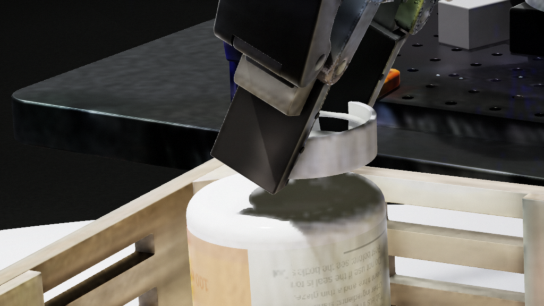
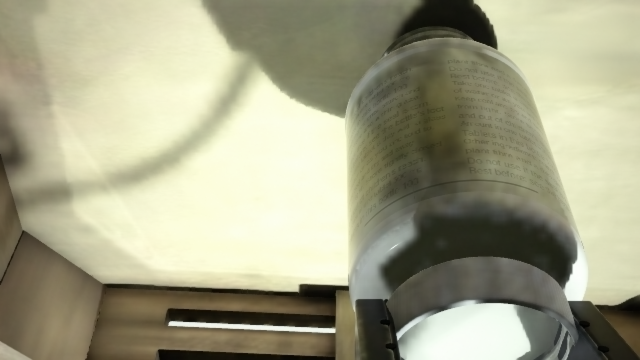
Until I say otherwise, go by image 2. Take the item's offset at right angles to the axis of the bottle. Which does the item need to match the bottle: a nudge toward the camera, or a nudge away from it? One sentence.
It needs a nudge away from the camera.
